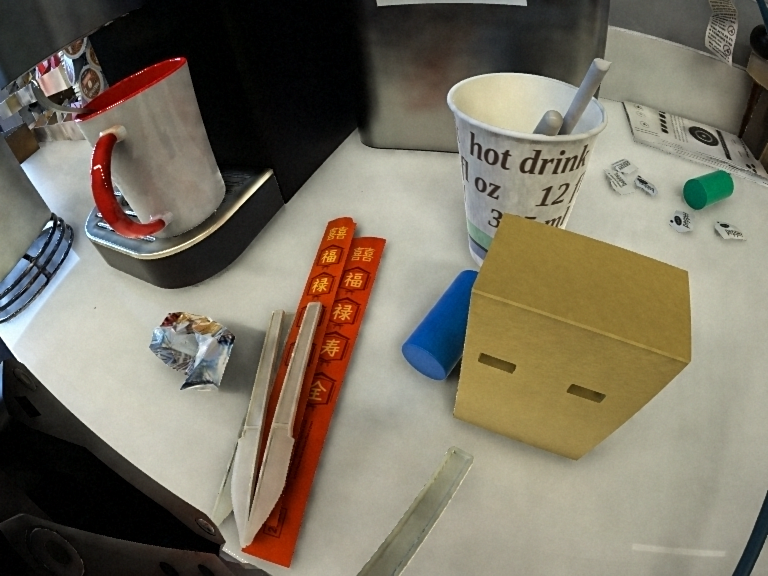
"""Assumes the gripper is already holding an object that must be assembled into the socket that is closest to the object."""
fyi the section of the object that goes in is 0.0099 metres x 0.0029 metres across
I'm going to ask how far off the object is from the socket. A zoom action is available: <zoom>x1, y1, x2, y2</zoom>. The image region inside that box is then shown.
<zoom>360, 306, 630, 576</zoom>
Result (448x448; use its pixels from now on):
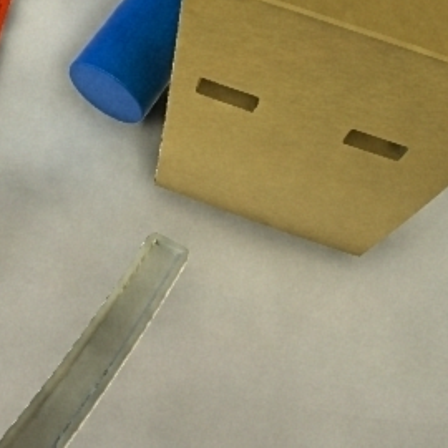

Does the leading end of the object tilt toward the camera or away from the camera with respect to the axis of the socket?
away

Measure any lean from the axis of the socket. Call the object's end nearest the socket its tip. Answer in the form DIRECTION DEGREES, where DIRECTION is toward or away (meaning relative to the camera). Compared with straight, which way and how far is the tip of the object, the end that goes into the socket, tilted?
away 2

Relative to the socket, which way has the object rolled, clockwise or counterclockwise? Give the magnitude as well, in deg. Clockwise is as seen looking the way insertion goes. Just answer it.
counterclockwise, 6°

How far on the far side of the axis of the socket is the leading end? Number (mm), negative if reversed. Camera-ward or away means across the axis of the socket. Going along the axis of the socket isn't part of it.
5

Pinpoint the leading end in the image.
(171, 242)

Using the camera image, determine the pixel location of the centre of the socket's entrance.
(227, 95)

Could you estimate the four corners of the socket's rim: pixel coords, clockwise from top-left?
(198, 76), (260, 97), (254, 113), (195, 92)

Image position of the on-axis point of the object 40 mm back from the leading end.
(61, 406)

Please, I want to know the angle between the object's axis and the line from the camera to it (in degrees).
73°

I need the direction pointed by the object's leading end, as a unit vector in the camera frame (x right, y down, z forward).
[0.57, -0.65, 0.50]

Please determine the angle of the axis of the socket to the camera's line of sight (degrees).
61°

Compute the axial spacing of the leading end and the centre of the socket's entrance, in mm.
34 mm

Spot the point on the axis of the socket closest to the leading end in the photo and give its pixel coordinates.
(170, 234)

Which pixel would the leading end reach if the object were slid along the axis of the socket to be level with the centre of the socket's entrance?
(226, 106)

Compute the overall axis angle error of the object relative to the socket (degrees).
8°
